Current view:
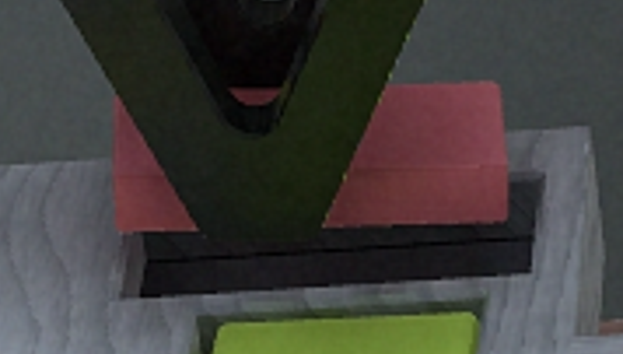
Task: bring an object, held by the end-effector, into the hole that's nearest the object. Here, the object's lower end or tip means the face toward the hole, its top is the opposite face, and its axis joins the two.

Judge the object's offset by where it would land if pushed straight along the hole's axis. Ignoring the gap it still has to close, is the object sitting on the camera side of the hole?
No
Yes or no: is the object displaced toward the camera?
No
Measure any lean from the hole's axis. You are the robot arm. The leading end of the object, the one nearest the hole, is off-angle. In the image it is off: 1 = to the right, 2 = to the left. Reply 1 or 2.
2
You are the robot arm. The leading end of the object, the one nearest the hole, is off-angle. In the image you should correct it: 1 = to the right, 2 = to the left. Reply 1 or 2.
1
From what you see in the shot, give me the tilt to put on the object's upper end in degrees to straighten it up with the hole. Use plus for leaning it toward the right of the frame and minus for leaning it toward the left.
-6°
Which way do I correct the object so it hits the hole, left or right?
right
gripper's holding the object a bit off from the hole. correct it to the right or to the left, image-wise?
to the right
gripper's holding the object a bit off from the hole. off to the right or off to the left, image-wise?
to the left
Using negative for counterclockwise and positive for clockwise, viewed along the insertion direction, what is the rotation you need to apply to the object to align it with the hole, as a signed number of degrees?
+6°
